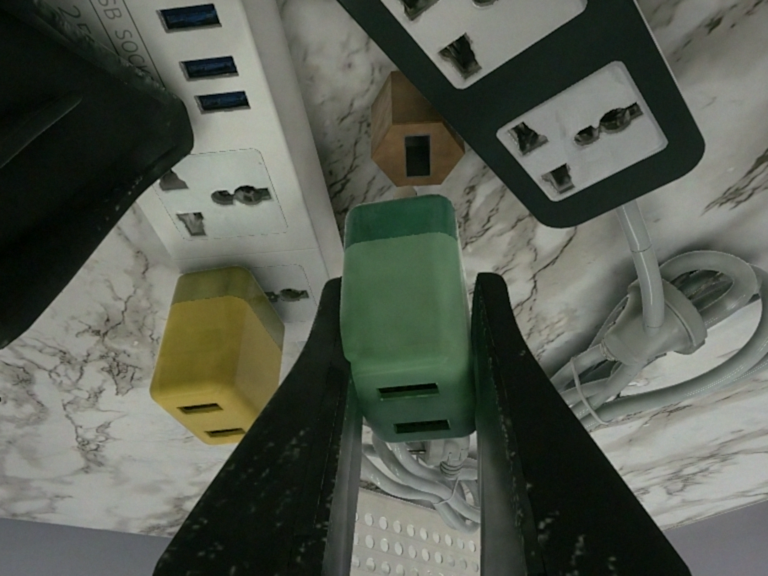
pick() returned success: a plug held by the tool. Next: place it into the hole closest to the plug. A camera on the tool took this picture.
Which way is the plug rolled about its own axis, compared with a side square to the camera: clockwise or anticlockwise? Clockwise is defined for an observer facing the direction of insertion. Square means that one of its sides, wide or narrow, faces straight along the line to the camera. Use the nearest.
Anticlockwise
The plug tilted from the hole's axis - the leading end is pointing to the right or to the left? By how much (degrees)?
0 degrees
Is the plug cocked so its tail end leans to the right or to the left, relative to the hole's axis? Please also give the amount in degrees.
0 degrees
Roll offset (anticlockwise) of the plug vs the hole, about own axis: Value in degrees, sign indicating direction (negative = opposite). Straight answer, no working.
8
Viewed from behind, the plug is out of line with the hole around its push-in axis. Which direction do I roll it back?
Clockwise
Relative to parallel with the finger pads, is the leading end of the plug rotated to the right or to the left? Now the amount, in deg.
0 degrees
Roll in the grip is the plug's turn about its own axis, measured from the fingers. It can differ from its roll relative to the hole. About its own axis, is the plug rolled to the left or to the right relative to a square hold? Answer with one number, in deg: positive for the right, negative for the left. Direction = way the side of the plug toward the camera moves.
-10
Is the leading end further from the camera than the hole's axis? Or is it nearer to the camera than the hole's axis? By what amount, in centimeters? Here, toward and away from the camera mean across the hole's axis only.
0.54 cm further
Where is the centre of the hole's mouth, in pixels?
(417, 156)
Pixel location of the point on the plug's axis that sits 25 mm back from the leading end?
(411, 275)
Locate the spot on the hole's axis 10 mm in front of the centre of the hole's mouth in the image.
(419, 181)
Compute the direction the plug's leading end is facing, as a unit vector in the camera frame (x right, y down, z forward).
[0.00, -0.81, 0.59]
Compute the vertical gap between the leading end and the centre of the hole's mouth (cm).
1.30
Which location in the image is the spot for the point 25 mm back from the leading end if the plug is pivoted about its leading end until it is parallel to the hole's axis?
(411, 274)
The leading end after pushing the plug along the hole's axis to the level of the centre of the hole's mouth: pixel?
(407, 171)
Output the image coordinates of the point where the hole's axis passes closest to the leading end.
(419, 189)
